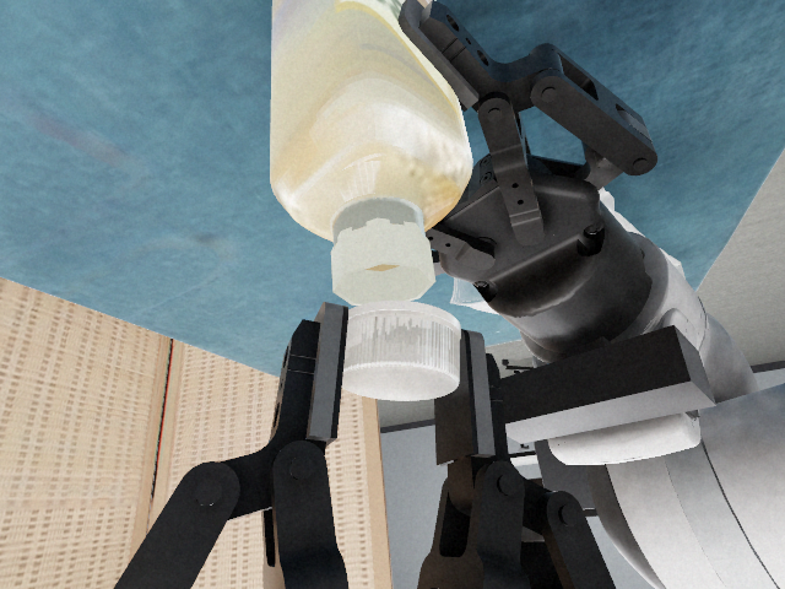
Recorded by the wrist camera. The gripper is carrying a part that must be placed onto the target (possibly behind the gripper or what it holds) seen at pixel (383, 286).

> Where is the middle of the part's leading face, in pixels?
(399, 327)
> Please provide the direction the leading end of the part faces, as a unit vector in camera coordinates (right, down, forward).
[0.05, -0.88, 0.47]
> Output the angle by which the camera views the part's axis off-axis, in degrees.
66
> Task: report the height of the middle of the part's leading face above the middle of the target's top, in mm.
11.8
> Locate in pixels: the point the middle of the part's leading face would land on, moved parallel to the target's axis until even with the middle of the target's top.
(395, 292)
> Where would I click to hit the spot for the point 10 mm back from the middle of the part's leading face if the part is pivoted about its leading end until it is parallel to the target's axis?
(402, 359)
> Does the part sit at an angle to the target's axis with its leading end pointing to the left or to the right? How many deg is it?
8° right
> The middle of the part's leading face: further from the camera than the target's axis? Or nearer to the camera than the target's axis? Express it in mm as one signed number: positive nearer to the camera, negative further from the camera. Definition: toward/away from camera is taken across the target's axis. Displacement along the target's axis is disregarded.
-4.9
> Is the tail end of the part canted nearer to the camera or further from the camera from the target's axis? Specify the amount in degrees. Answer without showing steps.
3° nearer
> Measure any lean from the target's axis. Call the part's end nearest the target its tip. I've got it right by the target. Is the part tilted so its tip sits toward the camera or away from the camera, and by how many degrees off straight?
Tip away from the camera, 3°
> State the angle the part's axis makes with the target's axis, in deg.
9
